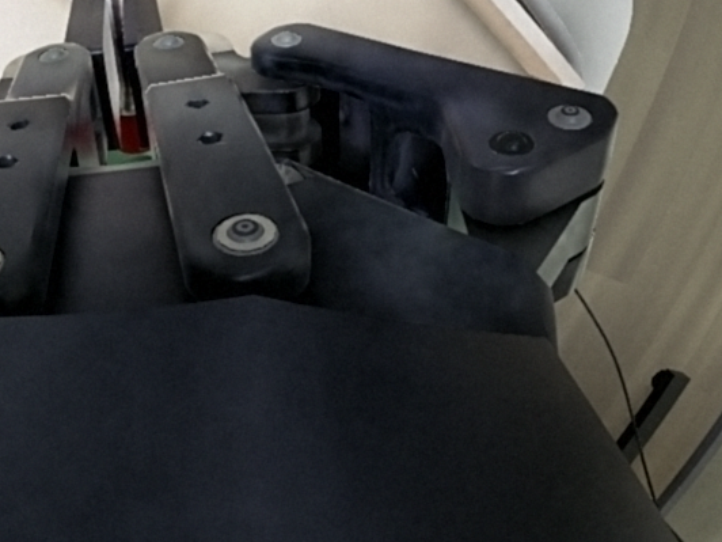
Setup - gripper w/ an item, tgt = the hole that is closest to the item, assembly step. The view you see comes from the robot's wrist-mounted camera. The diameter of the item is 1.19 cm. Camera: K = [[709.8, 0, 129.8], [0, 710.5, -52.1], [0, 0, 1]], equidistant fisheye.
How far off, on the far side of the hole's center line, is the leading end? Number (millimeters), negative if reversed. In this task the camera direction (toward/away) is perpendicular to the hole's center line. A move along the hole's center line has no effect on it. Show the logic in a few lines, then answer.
Leading end at (137, 145), hole at (141, 169)
Gap along the axis ≈ 9.3 mm
Pushed straight in, it lands at (142, 177)
Its miss has a component of 7.5 px towards the camera
Scale that way ≈ 2.25 px/mm
Offset = 7.5 / 2.25 = 3.3 mm
=> -3.3
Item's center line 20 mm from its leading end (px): (126, 72)
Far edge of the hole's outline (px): (139, 155)
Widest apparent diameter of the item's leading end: 49 px
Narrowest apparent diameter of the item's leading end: 26 px
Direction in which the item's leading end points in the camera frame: [0.13, 0.95, 0.28]
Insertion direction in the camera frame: [0.13, 0.95, 0.28]
